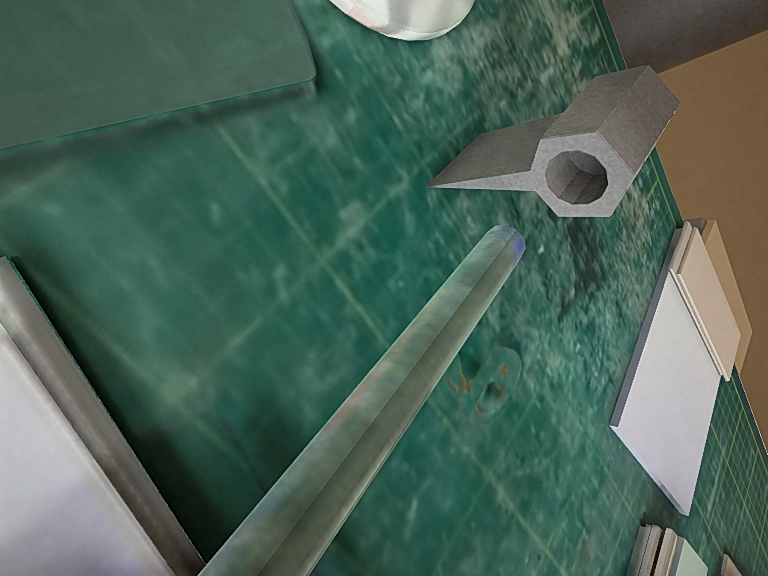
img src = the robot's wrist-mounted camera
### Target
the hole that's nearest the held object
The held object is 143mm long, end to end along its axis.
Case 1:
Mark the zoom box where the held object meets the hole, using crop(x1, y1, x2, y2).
crop(400, 80, 690, 370)
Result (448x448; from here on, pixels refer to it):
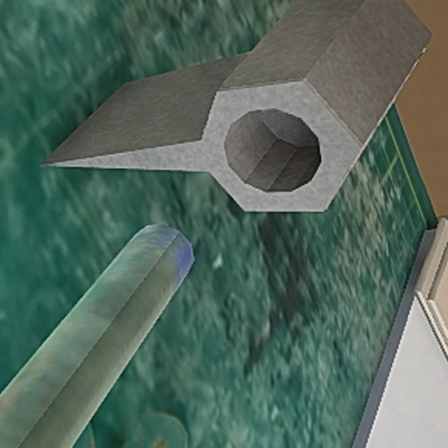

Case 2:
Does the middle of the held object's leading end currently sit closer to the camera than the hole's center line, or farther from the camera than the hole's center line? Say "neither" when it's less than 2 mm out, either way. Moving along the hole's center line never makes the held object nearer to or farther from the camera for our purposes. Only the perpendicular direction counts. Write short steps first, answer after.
Leading end at [165, 248], hole at [270, 152]
Gap along the axis ≈ 25.0 mm
Pushed straight in, it lands at [236, 158]
Its miss has a component of 23.9 px farther from the camera
Scale that way ≈ 5.31 px/mm
Offset = 23.9 / 5.31 = 4.5 mm
=> farther

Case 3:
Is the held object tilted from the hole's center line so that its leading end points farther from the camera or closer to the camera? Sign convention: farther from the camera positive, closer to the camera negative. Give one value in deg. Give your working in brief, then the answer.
If it were straight, the held object would be seen about 48° from end-on
It's seen about 34° from end-on
Its tail end leans 48 - 34 = 14° closer to the camera, so its leading end points farther from the camera
=> 14

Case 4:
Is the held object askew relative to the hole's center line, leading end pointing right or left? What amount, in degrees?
left, 1°
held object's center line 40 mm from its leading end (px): [37, 418]
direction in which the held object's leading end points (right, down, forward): [0.54, -0.54, 0.65]
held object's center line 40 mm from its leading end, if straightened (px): [9, 446]
